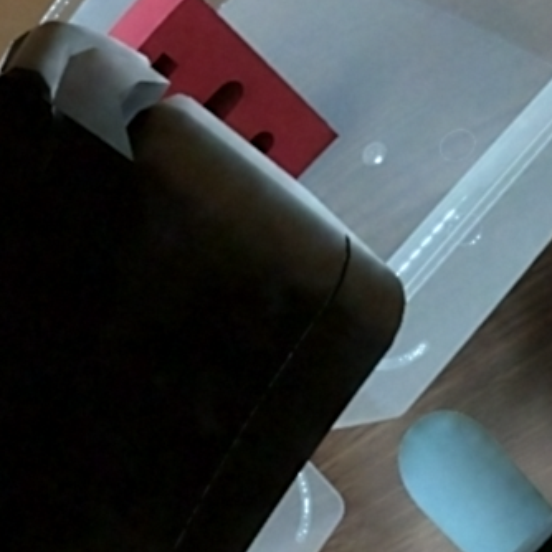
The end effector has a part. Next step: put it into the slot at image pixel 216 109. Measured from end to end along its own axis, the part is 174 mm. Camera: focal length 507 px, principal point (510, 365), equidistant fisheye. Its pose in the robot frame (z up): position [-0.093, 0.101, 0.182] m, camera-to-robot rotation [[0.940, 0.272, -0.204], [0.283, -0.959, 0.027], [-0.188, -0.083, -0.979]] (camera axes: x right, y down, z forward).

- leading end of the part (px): (414, 424)
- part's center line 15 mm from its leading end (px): (458, 475)
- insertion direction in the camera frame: [-0.68, -0.71, 0.19]
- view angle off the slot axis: 35°
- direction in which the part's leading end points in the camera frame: [-0.68, -0.68, 0.27]
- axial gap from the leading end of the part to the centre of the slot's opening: 140.6 mm
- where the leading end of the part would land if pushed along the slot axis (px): (178, 118)
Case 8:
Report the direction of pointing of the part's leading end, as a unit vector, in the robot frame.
[-0.88, 0.47, -0.08]
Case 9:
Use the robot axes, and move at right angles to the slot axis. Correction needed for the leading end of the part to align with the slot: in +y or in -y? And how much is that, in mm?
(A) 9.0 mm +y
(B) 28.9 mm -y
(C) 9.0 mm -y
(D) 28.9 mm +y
A
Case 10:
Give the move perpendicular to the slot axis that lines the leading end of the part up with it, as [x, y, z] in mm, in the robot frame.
[5.1, 9.0, -11.2]
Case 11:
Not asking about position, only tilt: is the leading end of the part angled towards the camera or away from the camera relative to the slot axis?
away
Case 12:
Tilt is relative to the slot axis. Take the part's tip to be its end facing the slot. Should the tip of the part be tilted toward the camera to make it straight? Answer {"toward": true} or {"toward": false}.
{"toward": true}
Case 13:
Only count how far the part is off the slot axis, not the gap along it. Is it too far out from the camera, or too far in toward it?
Too far in toward the camera, 8.3 mm.
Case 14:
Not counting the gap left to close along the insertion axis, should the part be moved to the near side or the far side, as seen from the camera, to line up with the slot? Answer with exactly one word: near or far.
far
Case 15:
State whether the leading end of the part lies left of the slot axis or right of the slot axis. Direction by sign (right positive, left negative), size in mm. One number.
-12.8
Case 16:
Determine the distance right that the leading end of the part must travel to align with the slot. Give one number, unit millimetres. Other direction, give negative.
12.8
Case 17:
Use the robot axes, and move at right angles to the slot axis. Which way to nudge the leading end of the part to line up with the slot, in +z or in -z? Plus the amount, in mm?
11.2 mm -z
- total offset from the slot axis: 15.2 mm
